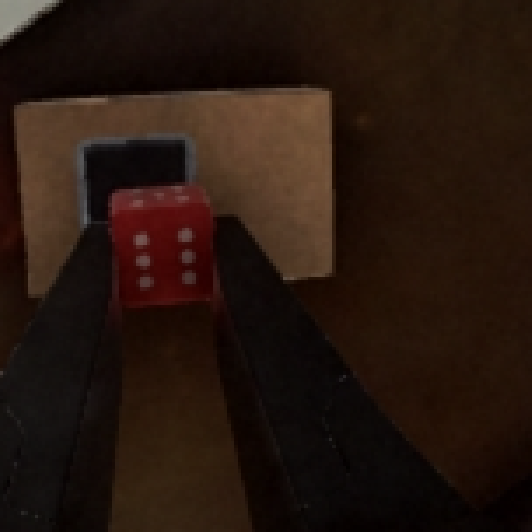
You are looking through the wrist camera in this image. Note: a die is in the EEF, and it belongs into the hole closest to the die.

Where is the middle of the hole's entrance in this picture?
x=138, y=195
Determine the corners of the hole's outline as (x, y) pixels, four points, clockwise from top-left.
x=80, y=144, x=189, y=138, x=194, y=245, x=87, y=252
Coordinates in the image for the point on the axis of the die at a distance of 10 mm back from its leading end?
x=164, y=249
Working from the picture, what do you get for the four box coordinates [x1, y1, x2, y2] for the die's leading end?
[109, 180, 209, 277]
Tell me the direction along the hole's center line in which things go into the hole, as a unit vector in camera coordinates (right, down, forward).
[-0.06, -0.19, 0.98]
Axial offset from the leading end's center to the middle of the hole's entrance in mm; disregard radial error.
Unclear from nearly end-on: about 0 to 10 mm. A look from the side would help.
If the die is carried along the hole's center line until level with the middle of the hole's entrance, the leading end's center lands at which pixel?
x=159, y=227
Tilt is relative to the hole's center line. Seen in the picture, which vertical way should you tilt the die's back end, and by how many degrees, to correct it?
Up, 5°
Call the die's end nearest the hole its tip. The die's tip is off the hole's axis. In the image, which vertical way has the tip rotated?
Up
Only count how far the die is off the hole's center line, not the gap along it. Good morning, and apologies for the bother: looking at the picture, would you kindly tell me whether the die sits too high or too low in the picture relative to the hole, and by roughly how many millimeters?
Too low, by 5.0 mm
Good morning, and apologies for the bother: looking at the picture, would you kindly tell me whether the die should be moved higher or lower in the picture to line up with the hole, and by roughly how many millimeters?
Higher, by 5.0 mm
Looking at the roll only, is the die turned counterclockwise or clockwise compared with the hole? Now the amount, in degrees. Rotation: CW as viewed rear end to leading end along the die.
2 degrees counterclockwise
